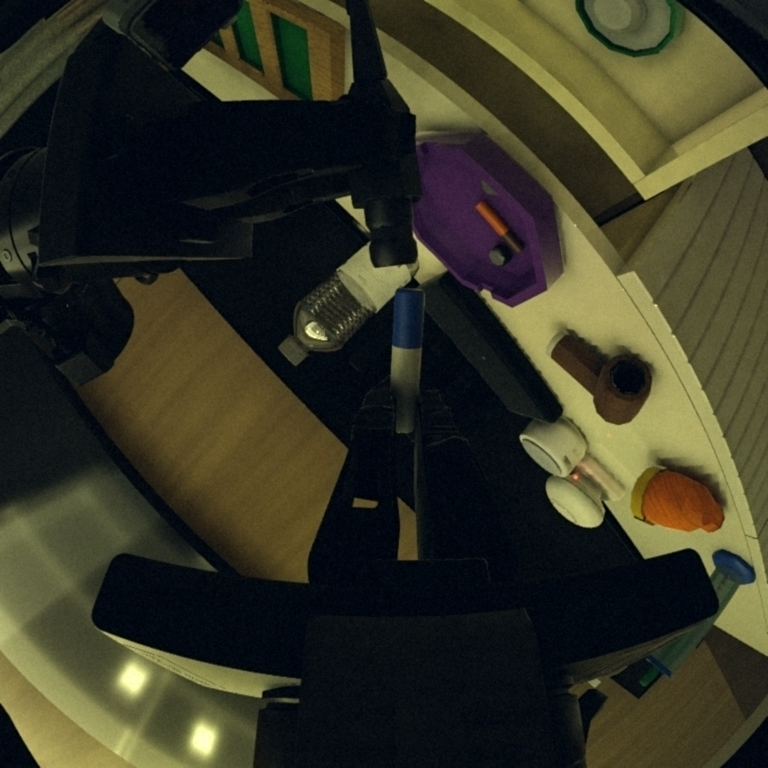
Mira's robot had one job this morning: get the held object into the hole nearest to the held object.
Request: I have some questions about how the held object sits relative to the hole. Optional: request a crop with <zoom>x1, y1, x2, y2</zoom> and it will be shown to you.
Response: <zoom>330, 230, 520, 420</zoom>
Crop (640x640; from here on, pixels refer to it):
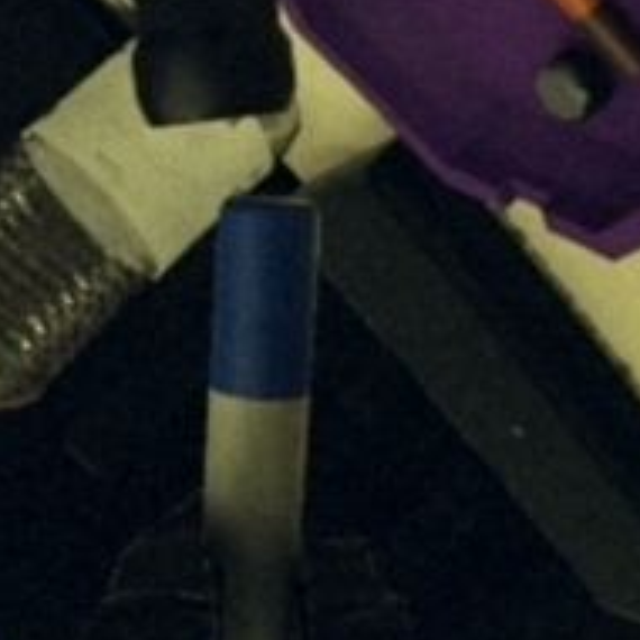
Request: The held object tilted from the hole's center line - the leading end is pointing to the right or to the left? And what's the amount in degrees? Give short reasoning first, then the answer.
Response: Leading end at (270, 199)
30 mm back along its center line: (251, 527)
If it were straight, that would be at (308, 526)
The difference has a component of 57.4 px to the left
At about 10.88 px/mm, that's 57.4 / 10.88 = 5.3 mm
Its rear end leans asin(5.3 / 30) = 10° that way, so its leading end points to the right
Answer: right, 10°
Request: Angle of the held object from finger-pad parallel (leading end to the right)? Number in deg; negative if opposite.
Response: 0
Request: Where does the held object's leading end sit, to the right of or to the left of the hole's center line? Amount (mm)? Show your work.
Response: Leading end at (270, 199), hole at (219, 118)
Gap along the axis ≈ 7.5 mm
Pushed straight in, it lands at (259, 114)
Its miss has a component of 39.6 px to the right
Scale that way ≈ 11.61 px/mm
Offset = 39.6 / 11.61 = 3.4 mm
Answer: right, 3.4 mm
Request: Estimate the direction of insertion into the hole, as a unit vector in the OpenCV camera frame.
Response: [-0.13, -0.94, -0.30]
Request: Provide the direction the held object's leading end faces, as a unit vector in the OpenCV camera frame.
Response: [0.04, -0.95, -0.32]
